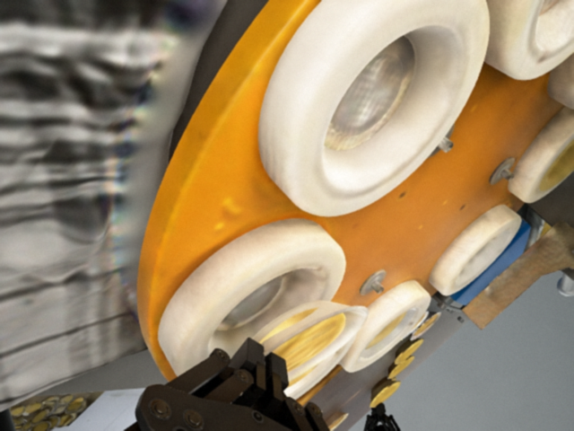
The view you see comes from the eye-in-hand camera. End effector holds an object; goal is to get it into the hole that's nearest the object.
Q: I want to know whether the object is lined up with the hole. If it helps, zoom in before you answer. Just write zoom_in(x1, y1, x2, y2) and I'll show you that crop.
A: zoom_in(140, 140, 390, 390)
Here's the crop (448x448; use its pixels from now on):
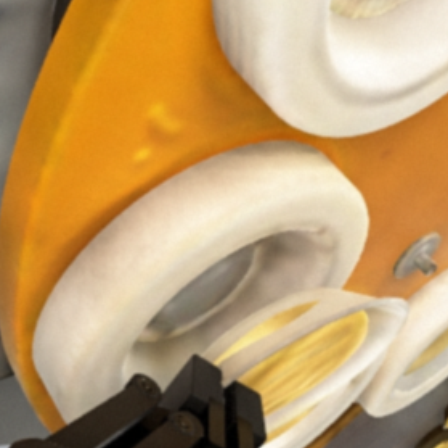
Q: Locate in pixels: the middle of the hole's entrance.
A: [230, 319]
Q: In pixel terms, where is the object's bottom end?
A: [264, 338]
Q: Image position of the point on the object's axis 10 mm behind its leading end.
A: [283, 370]
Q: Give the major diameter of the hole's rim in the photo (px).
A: 248
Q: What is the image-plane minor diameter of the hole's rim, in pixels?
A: 94
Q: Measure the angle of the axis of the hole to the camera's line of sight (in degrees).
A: 68
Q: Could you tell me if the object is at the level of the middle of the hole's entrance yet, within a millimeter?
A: no
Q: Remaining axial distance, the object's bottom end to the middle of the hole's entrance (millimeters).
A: 12.6 mm
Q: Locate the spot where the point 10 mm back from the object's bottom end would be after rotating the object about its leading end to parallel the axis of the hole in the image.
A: [286, 367]
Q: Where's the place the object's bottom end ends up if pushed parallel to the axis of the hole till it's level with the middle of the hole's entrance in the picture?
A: [239, 304]
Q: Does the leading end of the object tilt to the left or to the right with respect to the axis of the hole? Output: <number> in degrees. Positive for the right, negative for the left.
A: 6
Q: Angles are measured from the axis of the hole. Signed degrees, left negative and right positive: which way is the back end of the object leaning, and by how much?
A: -6°
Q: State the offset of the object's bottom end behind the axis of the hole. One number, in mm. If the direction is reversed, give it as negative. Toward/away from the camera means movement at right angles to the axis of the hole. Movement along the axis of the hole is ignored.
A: -5.1
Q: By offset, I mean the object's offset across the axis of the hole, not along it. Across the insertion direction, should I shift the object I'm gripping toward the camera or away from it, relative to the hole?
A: I should shift it away from the camera.
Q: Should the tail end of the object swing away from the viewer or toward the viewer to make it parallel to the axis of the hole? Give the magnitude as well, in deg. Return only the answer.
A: 3° toward
